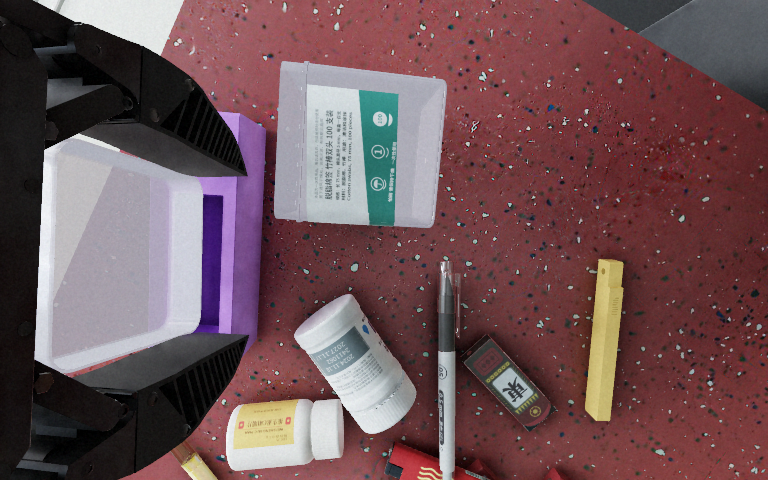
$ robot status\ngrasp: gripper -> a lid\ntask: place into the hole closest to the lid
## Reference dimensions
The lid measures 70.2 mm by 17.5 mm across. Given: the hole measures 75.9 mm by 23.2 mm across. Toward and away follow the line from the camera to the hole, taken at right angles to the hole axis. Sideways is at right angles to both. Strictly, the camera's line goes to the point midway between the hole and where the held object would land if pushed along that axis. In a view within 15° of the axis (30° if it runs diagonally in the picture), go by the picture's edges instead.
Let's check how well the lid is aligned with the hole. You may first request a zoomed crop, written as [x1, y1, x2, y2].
[0, 50, 390, 440]
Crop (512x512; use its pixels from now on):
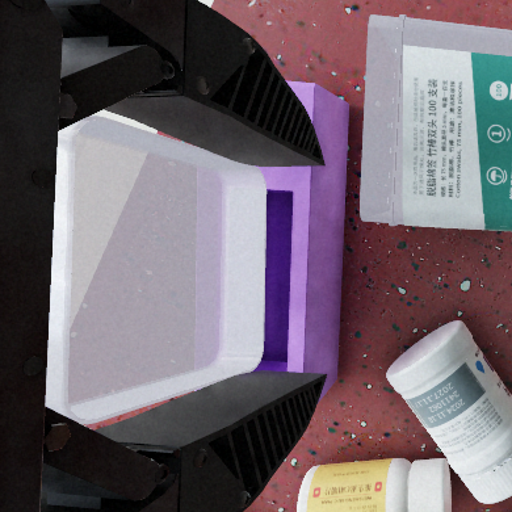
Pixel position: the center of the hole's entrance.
(259, 288)
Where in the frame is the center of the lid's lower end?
(243, 268)
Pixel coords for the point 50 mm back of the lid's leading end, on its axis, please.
(122, 268)
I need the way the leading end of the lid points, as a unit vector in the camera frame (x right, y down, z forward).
[0.13, 0.04, 0.99]
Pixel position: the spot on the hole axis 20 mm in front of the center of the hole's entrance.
(233, 299)
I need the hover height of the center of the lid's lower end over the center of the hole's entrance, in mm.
12 mm
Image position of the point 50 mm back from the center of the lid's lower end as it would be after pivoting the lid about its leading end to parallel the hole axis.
(152, 297)
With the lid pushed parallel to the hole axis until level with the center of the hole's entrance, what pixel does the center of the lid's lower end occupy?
(258, 263)
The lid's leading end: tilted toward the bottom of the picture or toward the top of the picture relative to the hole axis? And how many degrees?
Down, 11°
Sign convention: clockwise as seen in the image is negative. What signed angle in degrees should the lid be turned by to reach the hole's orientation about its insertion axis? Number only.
-5
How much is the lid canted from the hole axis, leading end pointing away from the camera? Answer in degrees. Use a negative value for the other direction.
-5
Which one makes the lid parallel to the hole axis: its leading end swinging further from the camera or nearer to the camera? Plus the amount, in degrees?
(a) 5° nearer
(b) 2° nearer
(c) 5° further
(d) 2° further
c
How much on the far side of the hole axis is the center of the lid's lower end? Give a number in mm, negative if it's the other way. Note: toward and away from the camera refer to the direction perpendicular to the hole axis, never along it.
-4
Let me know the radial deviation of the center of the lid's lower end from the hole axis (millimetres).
10 mm
